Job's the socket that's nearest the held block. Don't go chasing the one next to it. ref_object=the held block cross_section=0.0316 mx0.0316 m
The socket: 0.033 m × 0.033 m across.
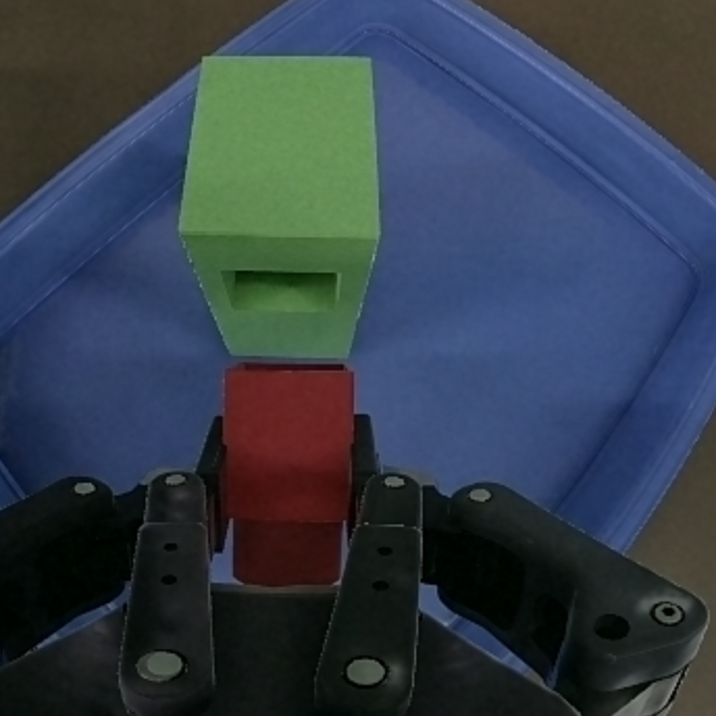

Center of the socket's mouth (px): (282, 293)
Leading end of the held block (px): (292, 366)
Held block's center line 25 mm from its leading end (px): (290, 458)
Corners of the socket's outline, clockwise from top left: (219, 269), (342, 272), (336, 312), (232, 309)
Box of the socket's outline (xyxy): [219, 269, 342, 312]
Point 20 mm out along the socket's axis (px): (279, 359)
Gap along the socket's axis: 24.4 mm
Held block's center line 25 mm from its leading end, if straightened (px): (287, 460)
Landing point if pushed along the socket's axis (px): (295, 281)

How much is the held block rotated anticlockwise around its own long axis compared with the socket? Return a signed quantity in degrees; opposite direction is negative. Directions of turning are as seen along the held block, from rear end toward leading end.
1.3

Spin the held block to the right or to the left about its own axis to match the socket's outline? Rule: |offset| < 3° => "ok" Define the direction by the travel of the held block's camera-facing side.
ok

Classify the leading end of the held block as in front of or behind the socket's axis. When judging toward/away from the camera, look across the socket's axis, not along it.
In front

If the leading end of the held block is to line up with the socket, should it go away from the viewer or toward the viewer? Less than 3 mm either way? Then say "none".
Away

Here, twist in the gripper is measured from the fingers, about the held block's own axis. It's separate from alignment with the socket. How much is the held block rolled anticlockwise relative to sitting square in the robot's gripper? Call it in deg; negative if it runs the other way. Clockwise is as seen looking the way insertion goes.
1.6

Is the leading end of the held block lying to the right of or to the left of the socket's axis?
Right

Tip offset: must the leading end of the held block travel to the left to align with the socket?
Yes

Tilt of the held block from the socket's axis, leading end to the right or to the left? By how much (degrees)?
1.5° left

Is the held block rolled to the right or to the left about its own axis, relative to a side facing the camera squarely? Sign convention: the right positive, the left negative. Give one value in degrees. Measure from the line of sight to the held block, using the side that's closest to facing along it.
-2.7

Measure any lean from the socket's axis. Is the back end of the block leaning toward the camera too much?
No

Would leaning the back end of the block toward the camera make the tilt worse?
No
